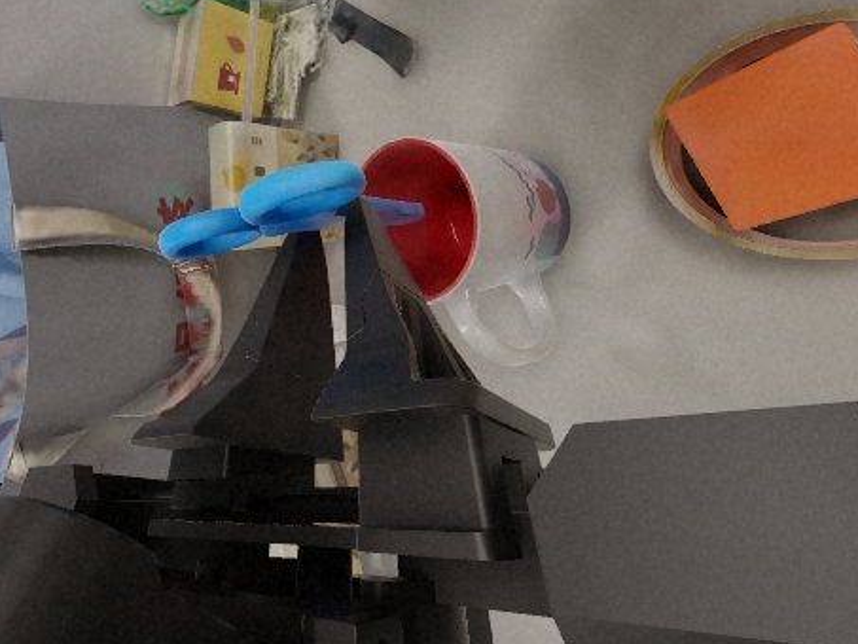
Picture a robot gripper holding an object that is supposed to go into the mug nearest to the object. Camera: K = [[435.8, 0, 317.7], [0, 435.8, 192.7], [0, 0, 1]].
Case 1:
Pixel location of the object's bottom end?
[415, 214]
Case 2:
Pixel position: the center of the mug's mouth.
[403, 220]
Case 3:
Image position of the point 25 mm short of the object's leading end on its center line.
[393, 214]
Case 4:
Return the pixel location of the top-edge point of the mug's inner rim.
[398, 143]
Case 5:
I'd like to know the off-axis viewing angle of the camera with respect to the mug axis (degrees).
40.8
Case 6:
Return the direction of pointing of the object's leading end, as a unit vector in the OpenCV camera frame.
[0.57, 0.05, 0.82]
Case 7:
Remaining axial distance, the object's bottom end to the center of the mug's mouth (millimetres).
0.7 mm
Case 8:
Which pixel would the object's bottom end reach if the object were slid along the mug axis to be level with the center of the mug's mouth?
[416, 214]
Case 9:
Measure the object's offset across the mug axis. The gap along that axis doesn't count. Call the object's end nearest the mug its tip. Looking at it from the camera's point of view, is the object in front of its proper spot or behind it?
front
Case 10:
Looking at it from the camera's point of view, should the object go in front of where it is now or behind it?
behind
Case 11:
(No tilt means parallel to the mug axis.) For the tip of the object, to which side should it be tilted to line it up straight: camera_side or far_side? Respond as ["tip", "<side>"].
["tip", "camera_side"]
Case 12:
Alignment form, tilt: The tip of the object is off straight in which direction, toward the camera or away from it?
The tip is off straight by 16.8° away from the camera.
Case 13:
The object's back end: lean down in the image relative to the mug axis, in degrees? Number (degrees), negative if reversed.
-1.1
